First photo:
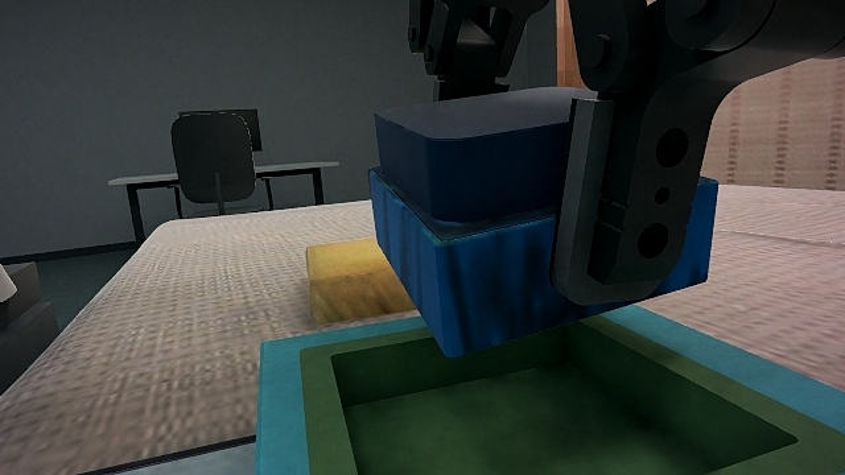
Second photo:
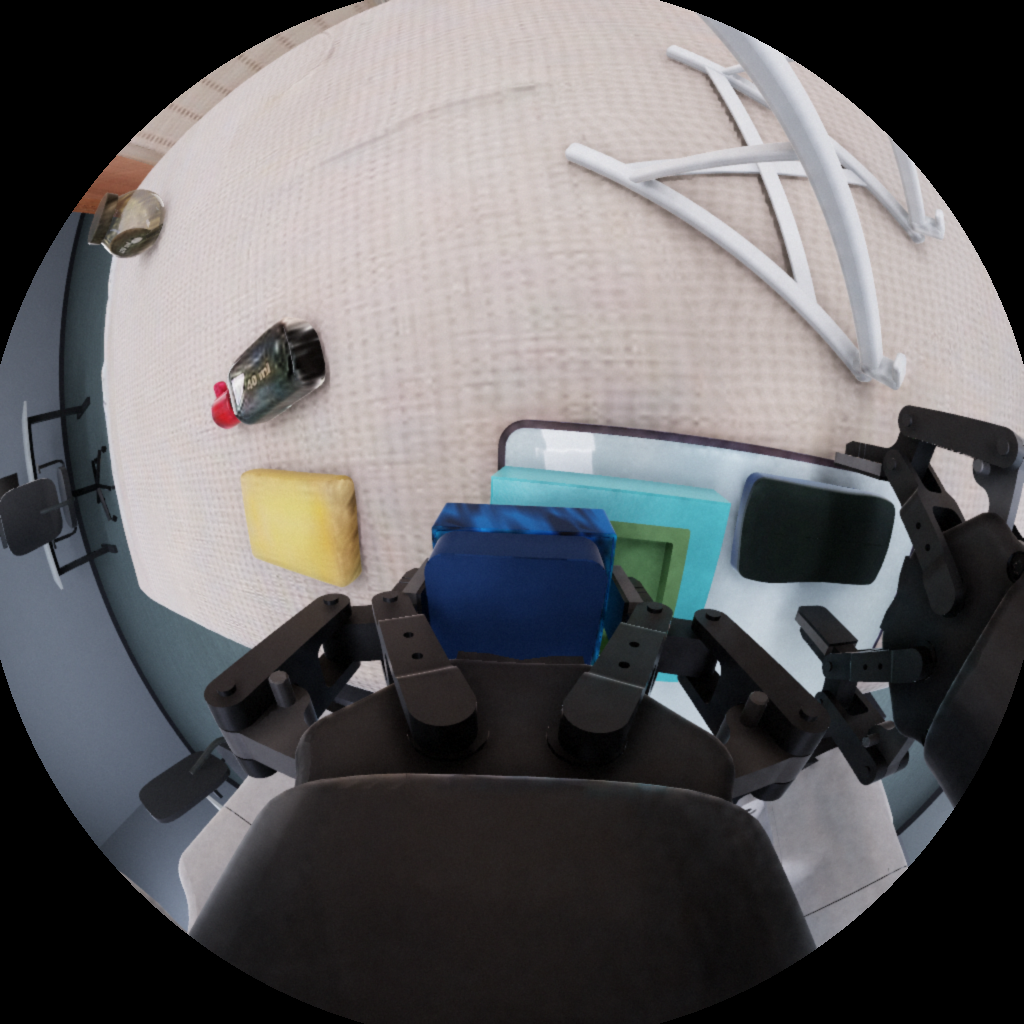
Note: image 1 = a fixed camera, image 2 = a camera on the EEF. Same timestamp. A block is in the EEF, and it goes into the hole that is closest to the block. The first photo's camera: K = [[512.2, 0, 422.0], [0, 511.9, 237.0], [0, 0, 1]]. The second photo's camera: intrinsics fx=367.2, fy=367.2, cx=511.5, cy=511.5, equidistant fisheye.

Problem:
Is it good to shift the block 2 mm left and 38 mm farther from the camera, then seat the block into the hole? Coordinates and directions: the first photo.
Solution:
No. That move goes the wrong way. Tilt the block's back end 11 degrees farther from the camera, pivoting on its leading end. Move the block 2 mm left and 38 mm closer to the camera. Then push it straight in.
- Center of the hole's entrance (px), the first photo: (513, 392)
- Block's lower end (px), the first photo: (517, 262)
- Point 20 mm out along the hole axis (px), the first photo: (509, 297)
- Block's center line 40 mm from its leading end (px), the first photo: (513, 109)
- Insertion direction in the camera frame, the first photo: [0.07, 0.98, 0.18]
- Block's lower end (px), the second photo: (524, 574)
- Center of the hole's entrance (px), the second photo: (594, 600)
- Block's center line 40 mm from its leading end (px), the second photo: (522, 634)
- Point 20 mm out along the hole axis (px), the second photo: (593, 622)
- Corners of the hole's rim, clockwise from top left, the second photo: (528, 526), (678, 543), (647, 659), (519, 643)
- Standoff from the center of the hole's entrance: 18 mm
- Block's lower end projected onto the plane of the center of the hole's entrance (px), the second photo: (531, 558)
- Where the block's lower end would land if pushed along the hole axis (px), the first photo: (520, 324)
